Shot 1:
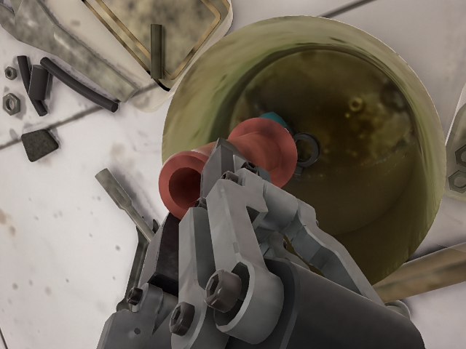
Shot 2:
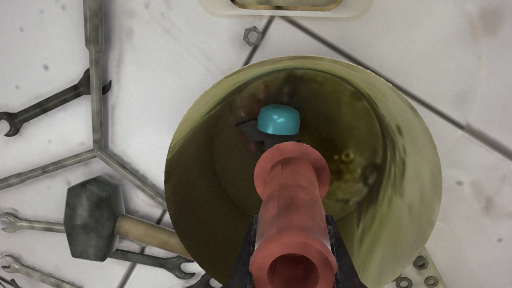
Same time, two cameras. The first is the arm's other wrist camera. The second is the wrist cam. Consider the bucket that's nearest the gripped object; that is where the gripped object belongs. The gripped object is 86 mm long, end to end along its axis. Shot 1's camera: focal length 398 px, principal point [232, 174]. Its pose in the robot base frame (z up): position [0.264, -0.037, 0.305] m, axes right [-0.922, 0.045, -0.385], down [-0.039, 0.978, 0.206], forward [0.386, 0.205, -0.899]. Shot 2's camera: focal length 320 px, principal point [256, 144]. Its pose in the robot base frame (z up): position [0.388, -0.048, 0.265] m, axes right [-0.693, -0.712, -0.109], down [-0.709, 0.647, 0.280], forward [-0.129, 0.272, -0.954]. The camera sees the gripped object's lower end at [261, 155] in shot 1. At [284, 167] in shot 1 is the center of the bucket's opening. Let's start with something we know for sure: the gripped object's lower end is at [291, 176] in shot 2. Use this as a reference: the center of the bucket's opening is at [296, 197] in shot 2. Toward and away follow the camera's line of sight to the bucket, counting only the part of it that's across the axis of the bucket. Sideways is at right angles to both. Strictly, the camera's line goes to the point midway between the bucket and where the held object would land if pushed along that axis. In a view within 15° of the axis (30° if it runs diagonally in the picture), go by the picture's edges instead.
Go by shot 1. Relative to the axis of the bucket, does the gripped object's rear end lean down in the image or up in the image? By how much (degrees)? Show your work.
Leading end at [261, 155]
50 mm back along its center line: [226, 171]
If it were straight, that would be at [226, 172]
The difference has a component of 1.3 px up in the image
At about 2.18 px/mm, that's 1.3 / 2.18 = 0.6 mm
Its rear end leans asin(0.6 / 50) = 1° that way, so its leading end points down in the image
So: 1° up
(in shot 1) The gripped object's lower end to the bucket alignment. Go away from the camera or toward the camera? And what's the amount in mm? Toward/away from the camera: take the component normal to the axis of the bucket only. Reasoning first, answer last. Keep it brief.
Shot 1: leading end at [261, 155], bucket at [284, 167]
Shot 2: leading end at [291, 176], bucket at [296, 197]
Let g be the gap along the axis, d the offset away from shot 1's camera, and s the offset downward in shot 1
s ≈ -13.1 mm
In shot 1 it looks 6.5 mm out along the axis: 0.33 g + 0.94 d + 0.08 s = 6.5
In shot 2 it looks -11.6 mm out along the axis: 0.43 g - 0.28 d + 0.86 s = -11.6
Solving: g = 3.6 mm, d = 6.8 mm
So: 6.8 mm toward
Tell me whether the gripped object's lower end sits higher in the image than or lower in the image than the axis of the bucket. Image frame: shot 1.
higher
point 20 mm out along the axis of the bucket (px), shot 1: [274, 174]
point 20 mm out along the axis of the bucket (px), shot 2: [296, 213]
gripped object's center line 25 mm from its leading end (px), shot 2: [291, 195]
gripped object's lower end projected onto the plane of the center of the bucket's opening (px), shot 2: [291, 174]
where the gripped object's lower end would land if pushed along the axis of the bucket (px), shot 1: [263, 154]
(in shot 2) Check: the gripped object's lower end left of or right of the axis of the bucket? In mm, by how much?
2.7 mm left
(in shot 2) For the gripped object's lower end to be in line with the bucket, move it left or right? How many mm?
2.7 mm right
